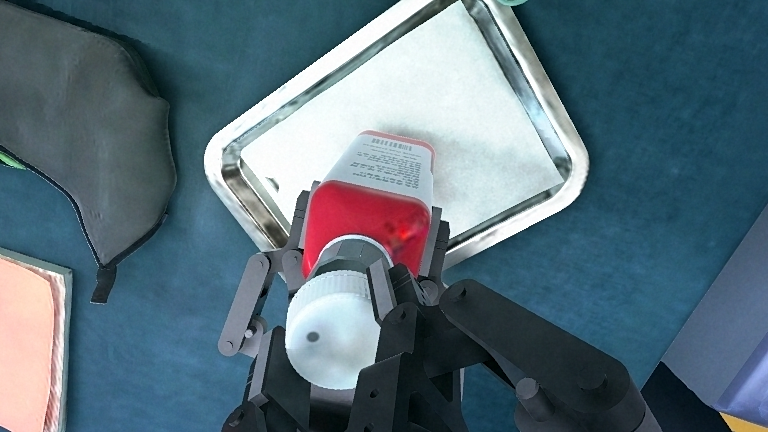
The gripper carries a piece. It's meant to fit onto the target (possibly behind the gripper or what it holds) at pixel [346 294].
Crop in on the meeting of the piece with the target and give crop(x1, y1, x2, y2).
crop(270, 210, 430, 370)
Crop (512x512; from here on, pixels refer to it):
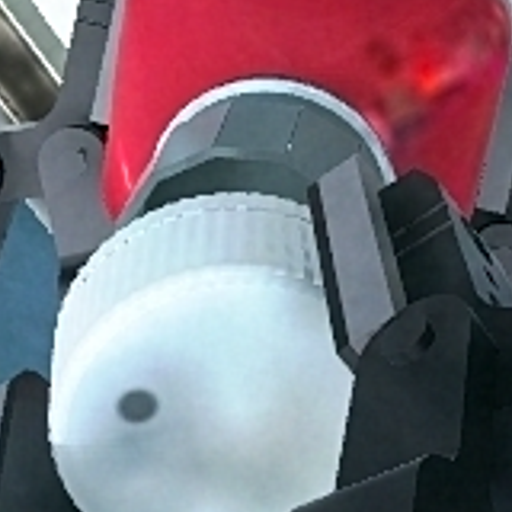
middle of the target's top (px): [245, 271]
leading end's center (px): [229, 342]
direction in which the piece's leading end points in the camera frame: [-0.13, -0.36, 0.92]
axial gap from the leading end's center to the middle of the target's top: 13 mm
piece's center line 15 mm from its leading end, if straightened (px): [203, 418]
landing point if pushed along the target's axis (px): [249, 283]

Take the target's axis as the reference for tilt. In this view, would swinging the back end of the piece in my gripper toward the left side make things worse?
No

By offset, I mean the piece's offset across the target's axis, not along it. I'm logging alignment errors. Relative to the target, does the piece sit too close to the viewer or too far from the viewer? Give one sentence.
It sits too far from the viewer.

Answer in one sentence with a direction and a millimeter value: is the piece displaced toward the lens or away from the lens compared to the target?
It is displaced 2 mm away from the lens.

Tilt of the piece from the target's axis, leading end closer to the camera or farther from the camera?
farther

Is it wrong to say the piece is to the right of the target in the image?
No

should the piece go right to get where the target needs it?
no
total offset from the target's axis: 2 mm
